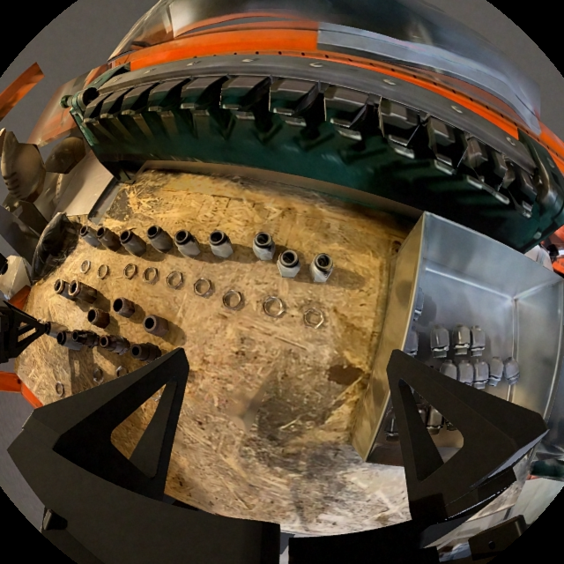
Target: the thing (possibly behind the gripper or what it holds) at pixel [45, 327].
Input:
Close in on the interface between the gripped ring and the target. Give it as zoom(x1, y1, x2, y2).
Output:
zoom(0, 260, 100, 360)
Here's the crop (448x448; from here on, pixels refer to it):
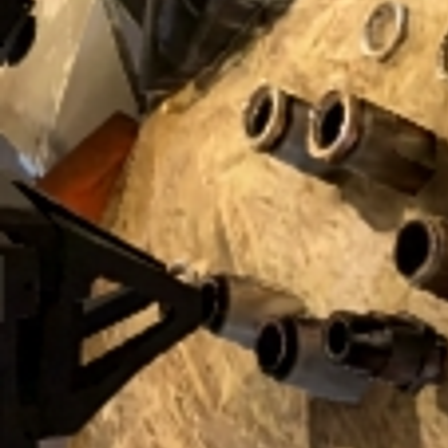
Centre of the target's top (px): (206, 300)
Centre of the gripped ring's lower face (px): (182, 298)
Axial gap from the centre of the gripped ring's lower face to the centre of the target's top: 11.6 mm
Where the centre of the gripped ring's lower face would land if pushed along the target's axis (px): (204, 305)
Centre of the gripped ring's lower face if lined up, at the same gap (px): (183, 294)

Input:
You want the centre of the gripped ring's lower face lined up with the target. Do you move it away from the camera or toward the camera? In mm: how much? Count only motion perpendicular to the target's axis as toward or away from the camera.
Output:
Can't tell exactly from this view: probably between 6.0 mm toward and 7.0 mm away. A closer look or another angle would help.
